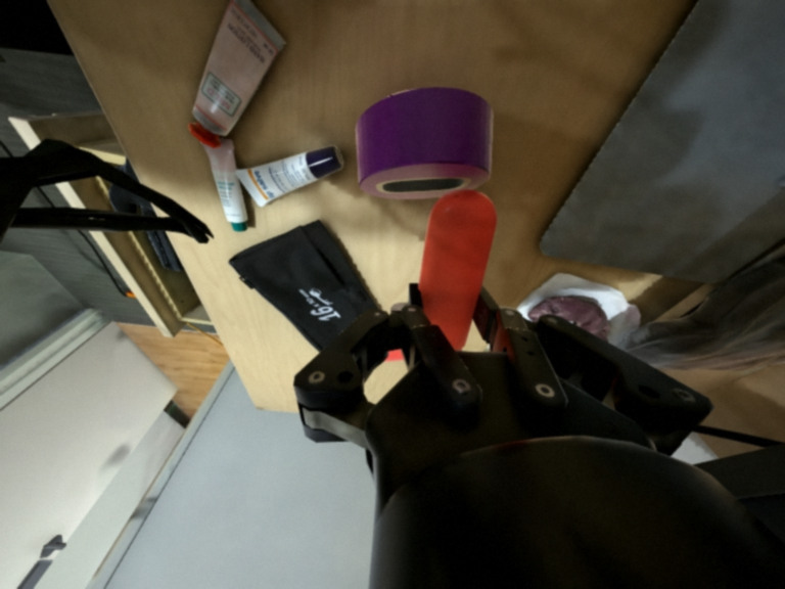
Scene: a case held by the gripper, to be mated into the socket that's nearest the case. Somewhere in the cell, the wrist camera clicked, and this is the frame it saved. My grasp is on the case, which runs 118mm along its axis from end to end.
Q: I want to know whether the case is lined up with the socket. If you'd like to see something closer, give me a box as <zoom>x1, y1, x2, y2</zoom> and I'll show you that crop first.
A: <zoom>320, 80, 670, 430</zoom>
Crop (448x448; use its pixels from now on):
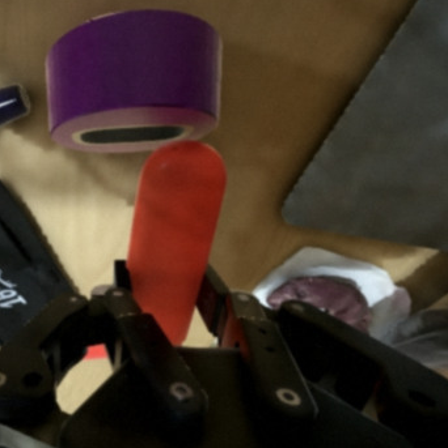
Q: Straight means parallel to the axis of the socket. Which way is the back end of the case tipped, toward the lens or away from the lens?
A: Away from the lens
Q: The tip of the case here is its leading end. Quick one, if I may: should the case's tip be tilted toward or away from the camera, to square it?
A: Away
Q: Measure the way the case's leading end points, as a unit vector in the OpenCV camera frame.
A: [0.01, -0.79, -0.61]
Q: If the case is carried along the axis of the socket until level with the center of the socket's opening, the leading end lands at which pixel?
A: (189, 130)
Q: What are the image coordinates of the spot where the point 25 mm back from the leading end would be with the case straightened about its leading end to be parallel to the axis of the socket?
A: (187, 206)
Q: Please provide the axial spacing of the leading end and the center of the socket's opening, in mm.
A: 4
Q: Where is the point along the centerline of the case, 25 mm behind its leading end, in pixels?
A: (177, 201)
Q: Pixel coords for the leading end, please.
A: (189, 142)
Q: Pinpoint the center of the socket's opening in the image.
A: (131, 135)
